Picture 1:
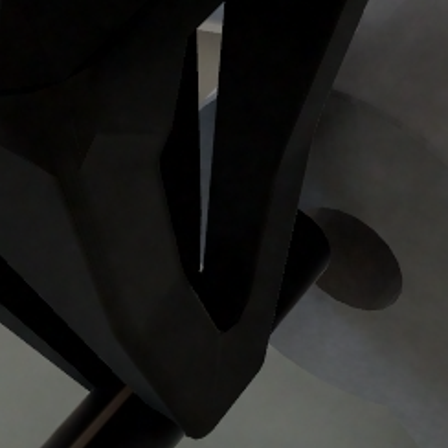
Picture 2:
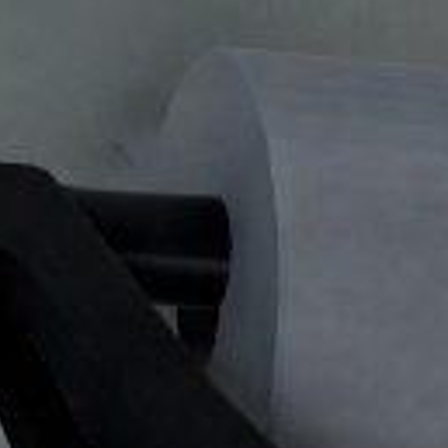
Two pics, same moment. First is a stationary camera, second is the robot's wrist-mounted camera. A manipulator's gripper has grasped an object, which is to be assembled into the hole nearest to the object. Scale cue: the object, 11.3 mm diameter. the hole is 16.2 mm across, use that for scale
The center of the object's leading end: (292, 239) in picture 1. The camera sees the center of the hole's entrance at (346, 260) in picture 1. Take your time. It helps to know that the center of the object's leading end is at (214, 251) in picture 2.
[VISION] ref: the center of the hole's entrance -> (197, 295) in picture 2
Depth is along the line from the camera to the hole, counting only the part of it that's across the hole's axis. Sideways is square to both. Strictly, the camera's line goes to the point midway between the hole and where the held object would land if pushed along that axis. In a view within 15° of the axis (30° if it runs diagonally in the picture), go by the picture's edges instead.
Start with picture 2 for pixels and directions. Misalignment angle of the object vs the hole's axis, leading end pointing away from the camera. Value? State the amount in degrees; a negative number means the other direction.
0
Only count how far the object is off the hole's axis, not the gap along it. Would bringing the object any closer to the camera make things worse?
Yes
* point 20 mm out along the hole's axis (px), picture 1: (261, 362)
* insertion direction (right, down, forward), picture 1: [0.44, -0.67, 0.60]
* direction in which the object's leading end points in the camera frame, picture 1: [0.44, -0.66, 0.61]
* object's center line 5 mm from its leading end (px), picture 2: (166, 248)
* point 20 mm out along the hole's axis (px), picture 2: (9, 279)
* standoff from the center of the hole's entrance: 0 mm
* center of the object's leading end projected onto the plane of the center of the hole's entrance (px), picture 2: (216, 251)
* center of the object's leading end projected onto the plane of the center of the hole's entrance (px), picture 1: (293, 237)
